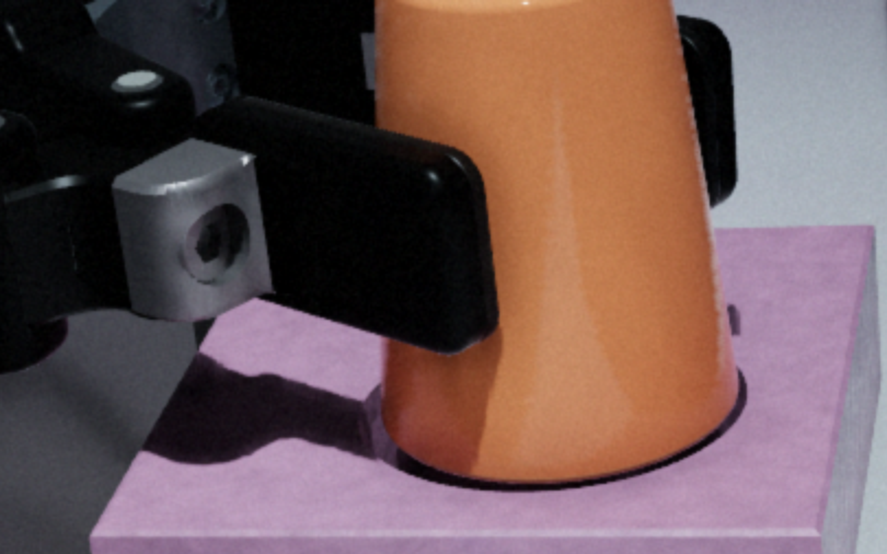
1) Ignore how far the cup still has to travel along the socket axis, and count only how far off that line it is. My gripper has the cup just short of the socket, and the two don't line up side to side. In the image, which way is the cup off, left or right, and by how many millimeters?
Right, 0.9 mm
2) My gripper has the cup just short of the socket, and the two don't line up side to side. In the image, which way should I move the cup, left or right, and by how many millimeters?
Left, 0.9 mm
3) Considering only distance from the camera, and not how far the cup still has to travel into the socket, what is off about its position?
It is too close to the camera
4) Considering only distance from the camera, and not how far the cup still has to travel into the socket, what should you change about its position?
Move it farther from the camera
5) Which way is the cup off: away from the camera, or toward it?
toward
